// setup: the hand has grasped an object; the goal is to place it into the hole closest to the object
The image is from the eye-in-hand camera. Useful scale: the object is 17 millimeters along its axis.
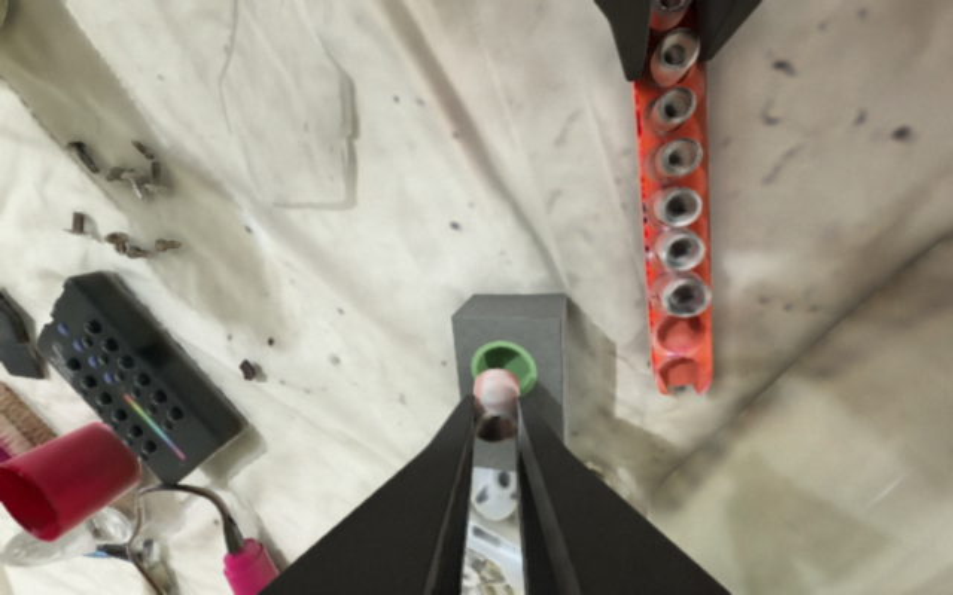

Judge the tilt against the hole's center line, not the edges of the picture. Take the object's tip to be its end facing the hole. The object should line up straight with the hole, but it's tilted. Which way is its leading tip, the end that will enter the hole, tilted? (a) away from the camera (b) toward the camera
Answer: b

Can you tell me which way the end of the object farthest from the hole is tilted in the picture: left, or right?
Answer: Right

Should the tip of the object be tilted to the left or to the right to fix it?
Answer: The tip should be tilted to the right.
